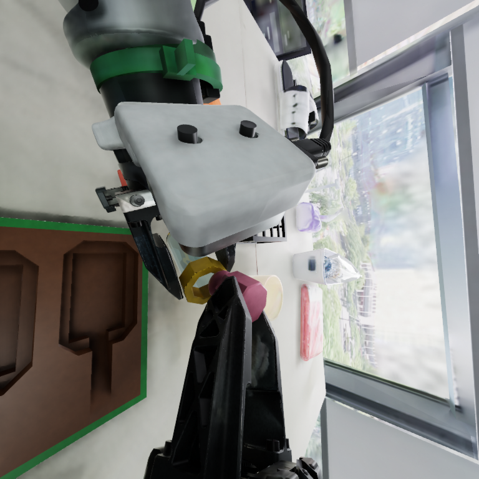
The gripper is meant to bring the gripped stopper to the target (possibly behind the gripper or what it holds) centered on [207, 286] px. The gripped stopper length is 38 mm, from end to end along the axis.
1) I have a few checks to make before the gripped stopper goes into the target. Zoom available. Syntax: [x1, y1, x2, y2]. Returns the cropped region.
[140, 240, 250, 350]
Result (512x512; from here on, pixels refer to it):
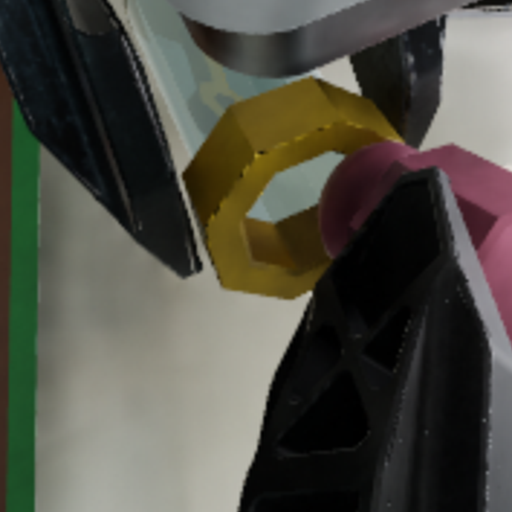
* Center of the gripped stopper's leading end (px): [364, 197]
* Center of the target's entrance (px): [315, 215]
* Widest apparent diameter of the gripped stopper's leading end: 123 px
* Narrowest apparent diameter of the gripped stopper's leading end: 86 px
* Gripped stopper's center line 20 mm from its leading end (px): [441, 246]
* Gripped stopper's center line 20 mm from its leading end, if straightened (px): [420, 282]
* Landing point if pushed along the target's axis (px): [356, 185]
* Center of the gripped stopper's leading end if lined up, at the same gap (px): [322, 227]
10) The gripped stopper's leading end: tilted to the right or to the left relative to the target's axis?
Left
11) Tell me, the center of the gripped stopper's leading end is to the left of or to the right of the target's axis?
Right
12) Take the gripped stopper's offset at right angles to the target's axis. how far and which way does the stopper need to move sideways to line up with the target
8 mm left
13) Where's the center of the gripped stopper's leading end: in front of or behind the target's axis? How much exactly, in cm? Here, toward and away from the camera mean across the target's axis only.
0.0 cm
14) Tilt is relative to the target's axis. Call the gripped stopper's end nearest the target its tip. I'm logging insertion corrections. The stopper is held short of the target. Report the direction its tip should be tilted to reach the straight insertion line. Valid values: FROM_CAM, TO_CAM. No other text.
TO_CAM
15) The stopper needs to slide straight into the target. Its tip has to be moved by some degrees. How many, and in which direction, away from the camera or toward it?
8 degrees, toward the camera.
